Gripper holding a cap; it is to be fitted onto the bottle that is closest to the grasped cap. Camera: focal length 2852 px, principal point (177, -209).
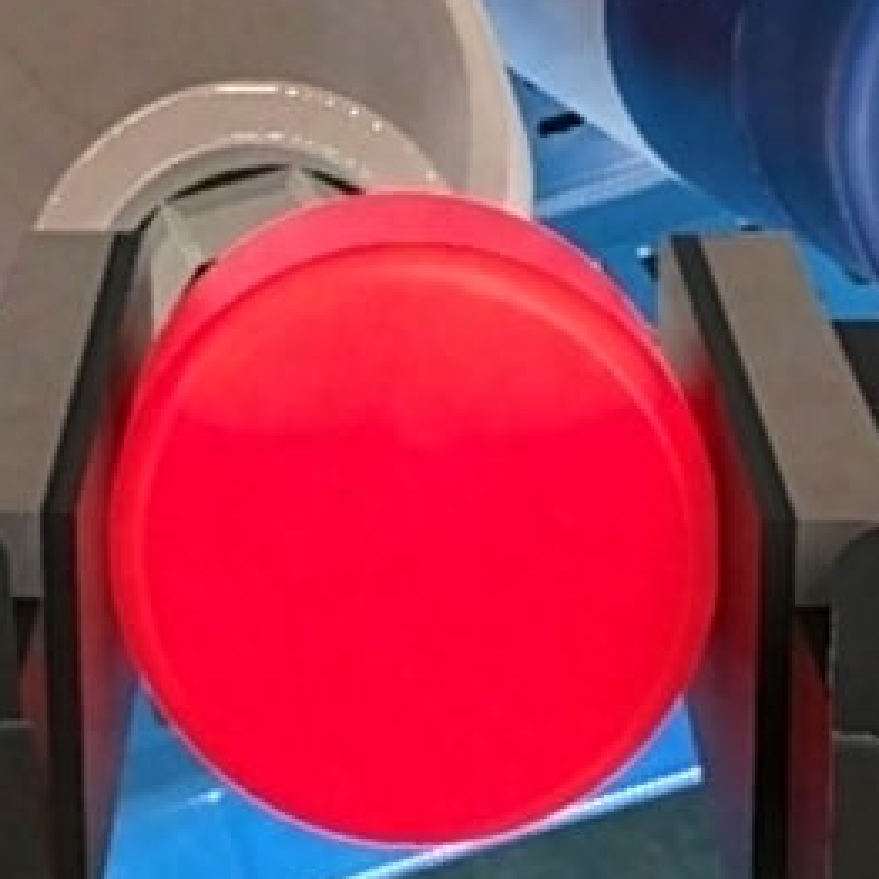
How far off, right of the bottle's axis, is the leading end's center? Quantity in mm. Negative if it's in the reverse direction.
1.1
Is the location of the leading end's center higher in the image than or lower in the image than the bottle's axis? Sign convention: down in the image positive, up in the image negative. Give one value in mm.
-4.0
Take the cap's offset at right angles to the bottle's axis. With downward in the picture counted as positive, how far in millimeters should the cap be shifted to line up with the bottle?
+4.0 mm
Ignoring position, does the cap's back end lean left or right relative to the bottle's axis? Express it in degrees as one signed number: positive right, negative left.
-9.3
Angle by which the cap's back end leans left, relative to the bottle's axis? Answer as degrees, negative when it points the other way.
9.3
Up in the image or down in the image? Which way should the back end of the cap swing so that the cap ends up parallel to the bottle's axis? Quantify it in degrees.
Down, 1.2°
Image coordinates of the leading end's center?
(403, 459)
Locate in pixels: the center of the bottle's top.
(300, 394)
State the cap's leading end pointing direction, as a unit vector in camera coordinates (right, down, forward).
[0.04, -0.04, 1.00]
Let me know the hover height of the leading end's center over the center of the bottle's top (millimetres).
27.2 mm
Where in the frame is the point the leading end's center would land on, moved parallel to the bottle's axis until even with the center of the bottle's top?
(317, 331)
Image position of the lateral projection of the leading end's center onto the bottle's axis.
(382, 533)
